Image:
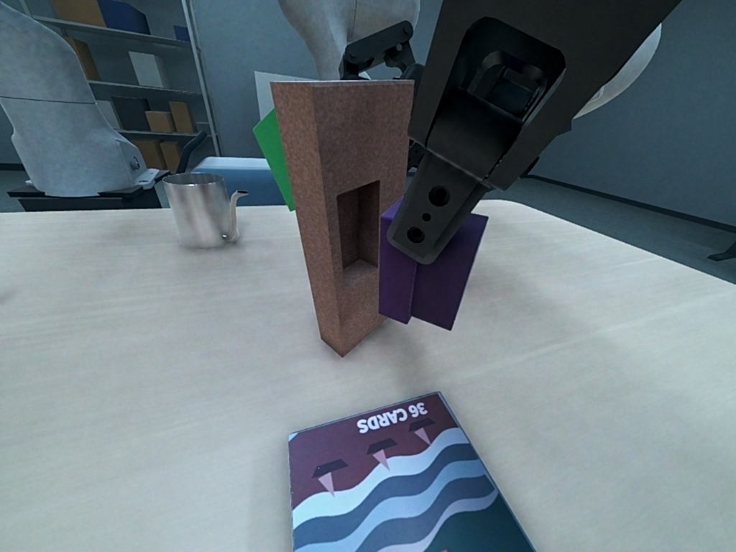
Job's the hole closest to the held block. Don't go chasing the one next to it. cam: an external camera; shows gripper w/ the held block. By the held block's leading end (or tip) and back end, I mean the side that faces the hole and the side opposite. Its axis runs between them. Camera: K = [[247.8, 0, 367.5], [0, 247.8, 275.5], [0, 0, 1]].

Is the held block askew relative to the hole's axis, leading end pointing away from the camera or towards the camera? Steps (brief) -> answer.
If it were straight, the held block would be seen about 61° from end-on
It's seen about 72° from end-on
Its back end leans 72 - 61 = 11° away from the camera, so its leading end points towards the camera
Answer: Towards

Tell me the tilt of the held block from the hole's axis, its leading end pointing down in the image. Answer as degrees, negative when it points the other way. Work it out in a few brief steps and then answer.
Leading end at (392, 256)
30 mm back along its center line: (446, 272)
If it were straight, that would be at (441, 280)
The difference has a component of 9.3 px up in the image
At about 2.05 px/mm, that's 9.3 / 2.05 = 4.5 mm
Its back end leans asin(4.5 / 30) = 9° that way, so its leading end points down in the image
Answer: 9

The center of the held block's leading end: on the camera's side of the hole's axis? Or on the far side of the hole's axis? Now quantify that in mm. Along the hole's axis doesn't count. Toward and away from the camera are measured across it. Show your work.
Leading end at (392, 256), hole at (361, 239)
Gap along the axis ≈ 25.6 mm
Pushed straight in, it lands at (358, 240)
Its miss has a component of 1.8 px towards the camera
Scale that way ≈ 1.01 px/mm
Offset = 1.8 / 1.01 = 1.8 mm
Answer: Camera's side, 1.8 mm

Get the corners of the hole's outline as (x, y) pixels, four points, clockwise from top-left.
(336, 195), (380, 179), (377, 268), (344, 291)

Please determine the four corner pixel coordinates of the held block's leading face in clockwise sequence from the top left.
(380, 215), (408, 190), (399, 282), (378, 314)

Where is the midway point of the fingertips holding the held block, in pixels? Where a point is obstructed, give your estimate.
(430, 218)

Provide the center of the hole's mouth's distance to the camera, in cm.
15.2 cm

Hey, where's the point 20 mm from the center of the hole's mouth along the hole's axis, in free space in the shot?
(386, 251)

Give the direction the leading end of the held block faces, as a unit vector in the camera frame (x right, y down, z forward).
[-0.88, -0.30, 0.38]
